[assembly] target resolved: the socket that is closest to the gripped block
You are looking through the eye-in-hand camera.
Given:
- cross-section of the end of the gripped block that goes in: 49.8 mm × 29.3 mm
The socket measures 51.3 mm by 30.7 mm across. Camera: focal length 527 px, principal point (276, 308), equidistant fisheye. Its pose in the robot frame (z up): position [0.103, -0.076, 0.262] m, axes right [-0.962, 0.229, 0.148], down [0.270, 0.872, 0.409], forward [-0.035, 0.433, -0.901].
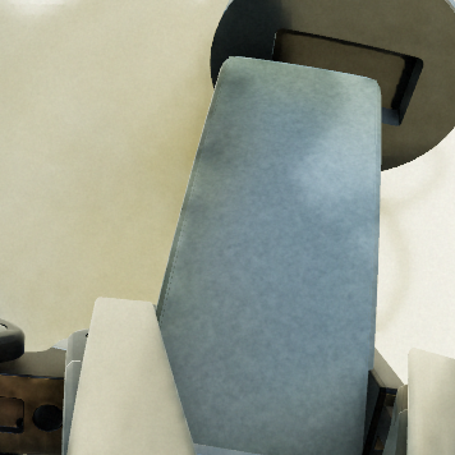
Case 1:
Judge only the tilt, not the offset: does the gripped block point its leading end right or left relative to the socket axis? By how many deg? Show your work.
Leading end at (298, 96)
50 mm back along its center line: (281, 217)
If it were straight, that would be at (285, 200)
The difference has a component of 4.4 px left
At about 3.73 px/mm, that's 4.4 / 3.73 = 1.2 mm
Its rear end leans asin(1.2 / 50) = 1° that way, so its leading end points right
So: right, 1°
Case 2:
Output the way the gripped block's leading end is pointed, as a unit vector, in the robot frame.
[-0.38, -0.57, -0.73]
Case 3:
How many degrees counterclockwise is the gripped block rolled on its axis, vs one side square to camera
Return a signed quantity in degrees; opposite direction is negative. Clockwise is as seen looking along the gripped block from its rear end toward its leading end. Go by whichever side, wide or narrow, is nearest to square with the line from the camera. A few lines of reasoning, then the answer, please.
Across its leading end, its midline runs from (230, 85) to (366, 108)
Square to the camera, that would run from (230, 87) to (367, 107)
So it's rolled about 2° clockwise
So: -2
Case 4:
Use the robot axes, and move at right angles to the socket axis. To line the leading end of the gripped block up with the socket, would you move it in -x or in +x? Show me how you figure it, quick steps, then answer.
Move right ≈ 14.3 mm, along [-0.93, 0.28, 0.23]
Move away from the camera ≈ 0.3 mm, along [0.12, 0.84, -0.53]
x: 14.3 × -0.93 + 0.3 × 0.12 = -13.3 mm
So: -x
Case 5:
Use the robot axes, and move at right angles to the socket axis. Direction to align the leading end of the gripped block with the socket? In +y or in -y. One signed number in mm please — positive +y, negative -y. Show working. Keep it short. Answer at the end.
Move right ≈ 14.3 mm, along [-0.93, 0.28, 0.23]
Move away from the camera ≈ 0.3 mm, along [0.12, 0.84, -0.53]
y: 14.3 × 0.28 + 0.3 × 0.84 = 4.3 mm
So: 4.3
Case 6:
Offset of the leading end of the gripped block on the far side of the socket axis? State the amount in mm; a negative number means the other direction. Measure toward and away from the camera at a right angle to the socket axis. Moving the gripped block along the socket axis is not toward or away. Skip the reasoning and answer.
-0.3
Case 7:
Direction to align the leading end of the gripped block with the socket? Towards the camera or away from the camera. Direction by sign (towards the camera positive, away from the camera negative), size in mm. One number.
-0.3
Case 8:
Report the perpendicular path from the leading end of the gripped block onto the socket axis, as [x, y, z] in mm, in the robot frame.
[-13.3, 4.2, 3.2]
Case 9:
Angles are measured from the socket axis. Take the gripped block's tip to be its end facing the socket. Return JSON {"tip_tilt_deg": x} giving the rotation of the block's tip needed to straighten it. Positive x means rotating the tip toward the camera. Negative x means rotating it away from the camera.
{"tip_tilt_deg": -8}
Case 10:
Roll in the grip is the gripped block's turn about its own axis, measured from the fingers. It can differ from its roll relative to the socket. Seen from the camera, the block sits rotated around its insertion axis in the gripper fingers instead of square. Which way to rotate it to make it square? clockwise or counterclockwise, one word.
clockwise
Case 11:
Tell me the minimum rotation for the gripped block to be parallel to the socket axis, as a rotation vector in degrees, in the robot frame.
[8, -3, -1]
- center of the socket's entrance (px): (342, 78)
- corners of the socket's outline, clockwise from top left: (276, 27), (425, 59), (399, 127), (264, 100)
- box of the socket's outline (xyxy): [264, 27, 425, 127]
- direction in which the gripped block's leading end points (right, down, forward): [0.12, -0.90, 0.42]
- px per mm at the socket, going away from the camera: 2.4
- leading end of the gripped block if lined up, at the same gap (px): (342, 100)
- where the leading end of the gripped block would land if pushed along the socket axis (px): (301, 75)
